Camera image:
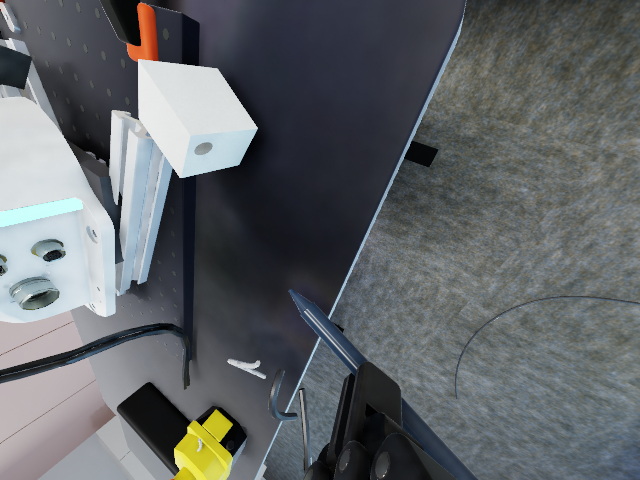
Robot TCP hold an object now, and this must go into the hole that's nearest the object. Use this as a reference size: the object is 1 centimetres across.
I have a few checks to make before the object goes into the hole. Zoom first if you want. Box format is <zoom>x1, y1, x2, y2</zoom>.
<zoom>110, 70, 430, 390</zoom>
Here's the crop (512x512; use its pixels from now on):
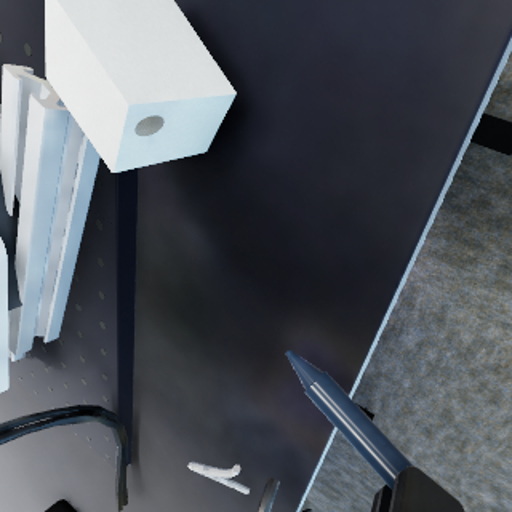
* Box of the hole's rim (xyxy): [134, 115, 164, 136]
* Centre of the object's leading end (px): (287, 351)

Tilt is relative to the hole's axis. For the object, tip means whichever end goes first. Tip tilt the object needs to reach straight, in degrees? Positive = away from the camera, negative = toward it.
-18°

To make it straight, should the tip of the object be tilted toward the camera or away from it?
The tip should be tilted 18° toward the camera.
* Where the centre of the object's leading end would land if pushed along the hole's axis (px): (135, 129)
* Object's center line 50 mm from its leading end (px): (391, 465)
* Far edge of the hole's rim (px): (154, 133)
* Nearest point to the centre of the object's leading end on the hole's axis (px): (298, 342)
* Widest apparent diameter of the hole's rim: 31 px
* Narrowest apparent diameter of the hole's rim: 18 px
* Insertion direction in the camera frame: [-0.56, -0.83, -0.03]
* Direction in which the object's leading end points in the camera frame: [-0.70, -0.67, 0.24]
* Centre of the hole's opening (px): (149, 126)
